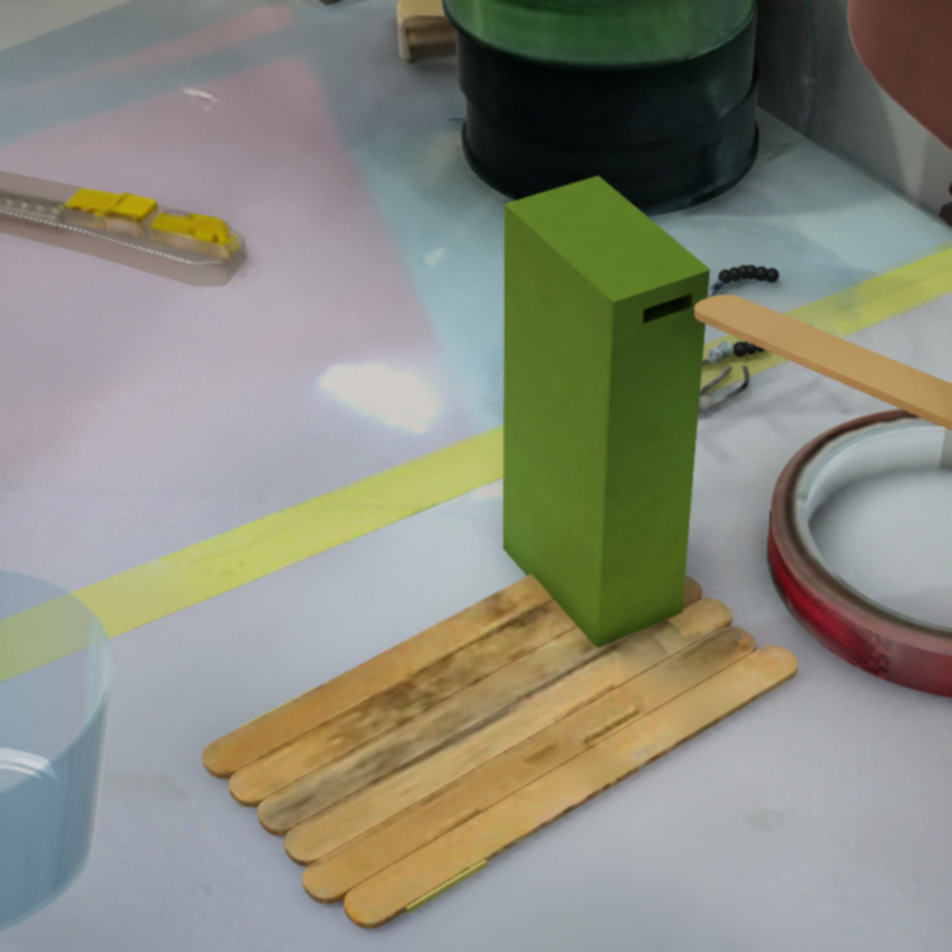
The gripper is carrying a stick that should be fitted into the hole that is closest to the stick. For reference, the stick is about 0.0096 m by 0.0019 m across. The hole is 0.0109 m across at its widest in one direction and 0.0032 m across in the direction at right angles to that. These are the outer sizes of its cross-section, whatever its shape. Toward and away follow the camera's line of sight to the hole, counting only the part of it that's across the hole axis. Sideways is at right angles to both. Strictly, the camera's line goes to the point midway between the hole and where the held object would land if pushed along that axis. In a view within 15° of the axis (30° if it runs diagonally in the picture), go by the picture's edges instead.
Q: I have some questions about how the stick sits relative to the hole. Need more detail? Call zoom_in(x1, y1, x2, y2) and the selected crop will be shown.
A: zoom_in(570, 180, 850, 460)
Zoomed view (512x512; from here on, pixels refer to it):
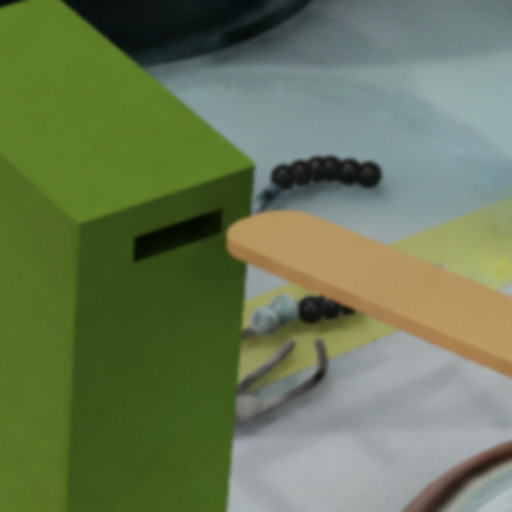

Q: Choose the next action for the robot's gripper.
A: Tilt the stick's tail end 12 deg down in the image and 7 deg farther from the camera, pivoting on its leading end. Shift the stick 5.4 mm down in the image and 8.1 mm farther from the camera. Then slide it straight in.
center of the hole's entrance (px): [178, 235]
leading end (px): [248, 225]
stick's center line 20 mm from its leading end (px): [379, 280]
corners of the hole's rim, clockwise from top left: [134, 237], [223, 207], [221, 233], [133, 263]
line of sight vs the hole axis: 48 deg
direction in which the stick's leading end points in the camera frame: [-0.54, -0.33, 0.78]
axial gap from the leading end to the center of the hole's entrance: 13.6 mm
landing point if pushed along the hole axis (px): [172, 160]
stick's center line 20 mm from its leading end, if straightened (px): [366, 327]
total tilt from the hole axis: 14 deg
